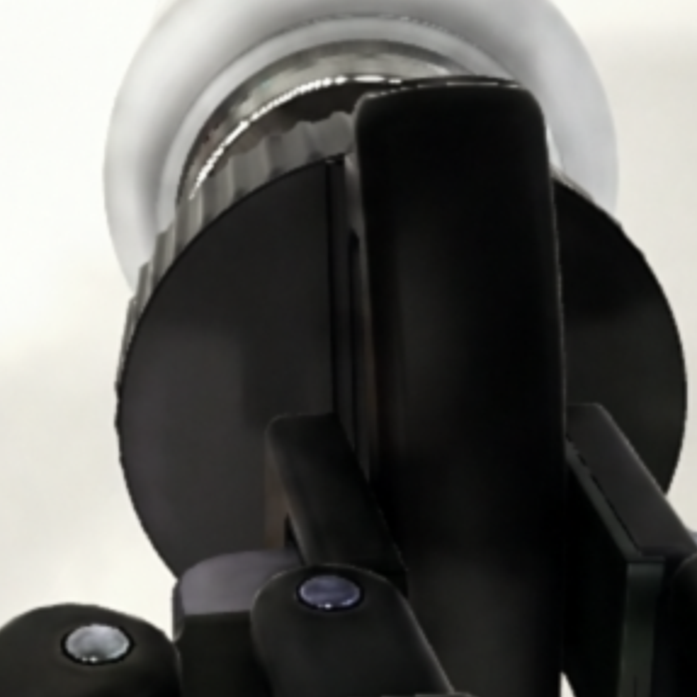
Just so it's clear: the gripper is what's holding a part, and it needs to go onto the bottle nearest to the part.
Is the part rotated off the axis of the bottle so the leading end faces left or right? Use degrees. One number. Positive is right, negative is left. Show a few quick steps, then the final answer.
Leading end at [377, 357]
50 mm back along its center line: [443, 530]
If it were straight, that would be at [396, 545]
The difference has a component of 49.1 px right
At about 9.75 px/mm, that's 49.1 / 9.75 = 5.0 mm
Its rear end leans asin(5.0 / 50) = 6° that way, so its leading end points left
So: -6

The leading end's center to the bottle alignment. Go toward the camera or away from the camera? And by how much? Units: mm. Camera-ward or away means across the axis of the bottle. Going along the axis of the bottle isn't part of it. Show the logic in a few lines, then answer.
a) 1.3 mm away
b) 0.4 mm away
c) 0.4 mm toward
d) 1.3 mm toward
Leading end at [377, 357], bottle at [364, 254]
Gap along the axis ≈ 38.2 mm
Pushed straight on, it lands at [367, 262]
Its miss has a component of 7.7 px away from the camera
Scale that way ≈ 6.1 px/mm
Offset = 7.7 / 6.1 = 1.3 mm
So: d

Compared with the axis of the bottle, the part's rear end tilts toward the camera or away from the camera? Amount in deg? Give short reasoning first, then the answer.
Leading end at [377, 357]
50 mm back along its center line: [443, 530]
If it were straight, that would be at [396, 545]
The difference has a component of 10.0 px toward the camera
At about 8.56 px/mm, that's 10.0 / 8.56 = 1.2 mm
Its rear end leans asin(1.2 / 50) = 1° that way, so its leading end points away from the camera
So: 1° toward

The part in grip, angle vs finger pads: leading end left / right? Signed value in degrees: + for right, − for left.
1

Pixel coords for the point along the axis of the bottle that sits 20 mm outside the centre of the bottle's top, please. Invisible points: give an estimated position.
[369, 300]

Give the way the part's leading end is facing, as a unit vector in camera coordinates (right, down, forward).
[-0.01, -0.31, 0.95]
